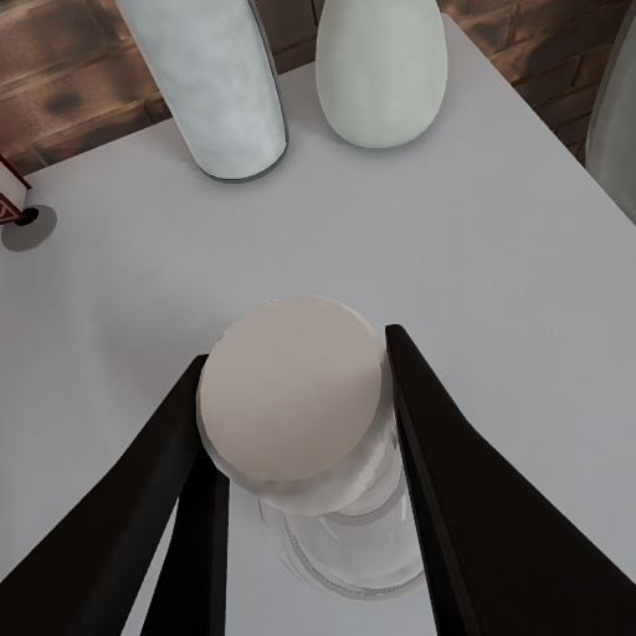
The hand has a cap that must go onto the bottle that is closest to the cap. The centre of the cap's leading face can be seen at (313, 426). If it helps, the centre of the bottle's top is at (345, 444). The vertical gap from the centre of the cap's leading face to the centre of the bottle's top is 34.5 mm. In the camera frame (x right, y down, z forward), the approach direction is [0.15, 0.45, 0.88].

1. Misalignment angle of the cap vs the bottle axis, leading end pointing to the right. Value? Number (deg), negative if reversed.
-1

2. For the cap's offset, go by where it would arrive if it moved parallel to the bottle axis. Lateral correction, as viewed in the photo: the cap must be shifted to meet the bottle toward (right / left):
Right

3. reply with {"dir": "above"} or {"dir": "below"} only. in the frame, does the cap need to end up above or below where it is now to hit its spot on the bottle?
{"dir": "above"}

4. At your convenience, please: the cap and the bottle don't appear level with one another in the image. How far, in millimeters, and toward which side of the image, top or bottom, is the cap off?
Toward the bottom, 3.8 mm
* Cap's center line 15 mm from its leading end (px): (302, 406)
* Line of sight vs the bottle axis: 14 degrees
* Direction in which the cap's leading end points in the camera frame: [0.14, 0.44, 0.89]
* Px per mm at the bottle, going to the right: 3.5
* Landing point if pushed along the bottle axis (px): (332, 458)
